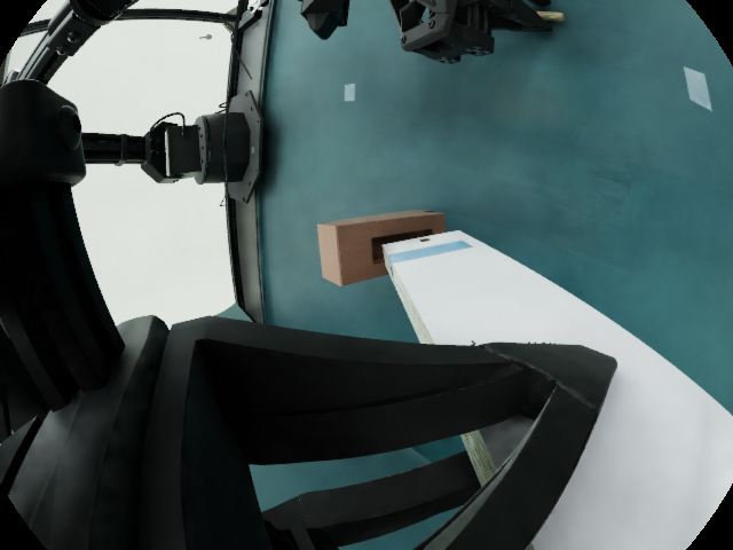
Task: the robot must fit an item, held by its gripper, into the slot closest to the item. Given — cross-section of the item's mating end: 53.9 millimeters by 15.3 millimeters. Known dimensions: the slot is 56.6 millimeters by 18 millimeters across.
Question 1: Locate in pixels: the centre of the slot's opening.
(404, 245)
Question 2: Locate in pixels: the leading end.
(422, 248)
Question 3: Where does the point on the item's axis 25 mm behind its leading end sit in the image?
(433, 258)
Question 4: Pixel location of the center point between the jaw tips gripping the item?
(570, 396)
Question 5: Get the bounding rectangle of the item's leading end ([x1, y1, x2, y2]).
[381, 230, 460, 266]
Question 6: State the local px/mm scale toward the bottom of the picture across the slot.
1.4
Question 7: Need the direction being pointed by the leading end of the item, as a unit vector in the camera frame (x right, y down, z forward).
[-0.08, -0.33, 0.94]
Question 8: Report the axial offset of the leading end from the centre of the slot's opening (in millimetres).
18 mm
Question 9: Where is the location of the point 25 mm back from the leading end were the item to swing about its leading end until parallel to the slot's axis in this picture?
(450, 253)
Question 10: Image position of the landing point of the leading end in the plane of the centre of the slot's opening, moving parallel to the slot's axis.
(405, 244)
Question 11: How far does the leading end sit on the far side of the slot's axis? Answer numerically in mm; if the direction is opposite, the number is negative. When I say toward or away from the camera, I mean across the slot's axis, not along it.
1
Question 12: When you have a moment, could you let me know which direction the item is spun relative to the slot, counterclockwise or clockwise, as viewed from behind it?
Counterclockwise
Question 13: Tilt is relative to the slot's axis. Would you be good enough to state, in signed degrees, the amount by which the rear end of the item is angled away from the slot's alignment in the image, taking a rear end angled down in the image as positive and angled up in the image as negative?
+11°
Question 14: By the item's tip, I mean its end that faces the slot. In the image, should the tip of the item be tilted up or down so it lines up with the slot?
down
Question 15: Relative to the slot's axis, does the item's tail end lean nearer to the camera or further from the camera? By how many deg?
Nearer, 26°
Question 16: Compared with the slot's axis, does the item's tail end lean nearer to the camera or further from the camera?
Nearer
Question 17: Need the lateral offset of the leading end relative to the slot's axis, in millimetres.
1 mm
